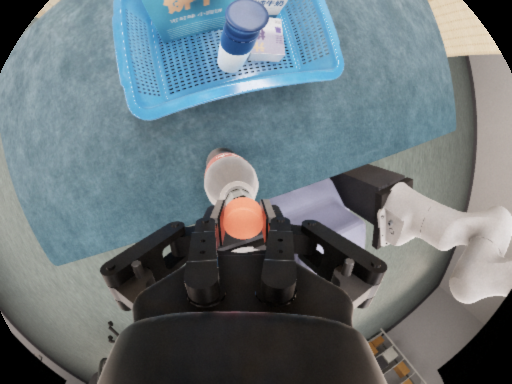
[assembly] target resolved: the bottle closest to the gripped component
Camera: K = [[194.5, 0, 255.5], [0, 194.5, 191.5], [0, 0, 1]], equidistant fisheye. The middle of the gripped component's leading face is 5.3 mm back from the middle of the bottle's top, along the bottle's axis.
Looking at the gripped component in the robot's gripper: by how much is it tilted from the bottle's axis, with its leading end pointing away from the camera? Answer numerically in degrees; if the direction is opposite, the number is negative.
-8
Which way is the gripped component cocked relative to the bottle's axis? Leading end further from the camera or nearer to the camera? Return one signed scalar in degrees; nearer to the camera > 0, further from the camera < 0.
+8
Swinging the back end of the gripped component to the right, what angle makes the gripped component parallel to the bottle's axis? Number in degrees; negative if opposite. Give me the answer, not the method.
+12
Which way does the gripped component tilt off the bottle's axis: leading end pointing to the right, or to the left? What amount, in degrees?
Right, 12°
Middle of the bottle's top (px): [241, 207]
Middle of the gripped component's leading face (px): [243, 212]
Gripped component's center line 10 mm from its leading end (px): [243, 219]
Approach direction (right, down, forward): [-0.23, -0.31, 0.92]
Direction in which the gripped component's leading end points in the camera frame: [-0.07, -0.50, 0.86]
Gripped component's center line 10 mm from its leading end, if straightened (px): [245, 217]
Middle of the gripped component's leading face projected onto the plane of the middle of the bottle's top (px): [242, 209]
